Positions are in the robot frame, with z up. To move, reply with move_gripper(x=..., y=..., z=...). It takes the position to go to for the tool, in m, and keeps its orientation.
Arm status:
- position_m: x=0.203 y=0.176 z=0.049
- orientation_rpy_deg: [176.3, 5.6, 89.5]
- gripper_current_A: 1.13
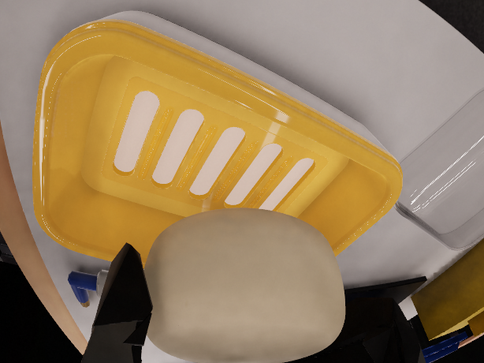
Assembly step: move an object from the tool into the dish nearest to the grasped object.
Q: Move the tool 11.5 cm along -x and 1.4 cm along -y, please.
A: move_gripper(x=0.088, y=0.162, z=0.049)
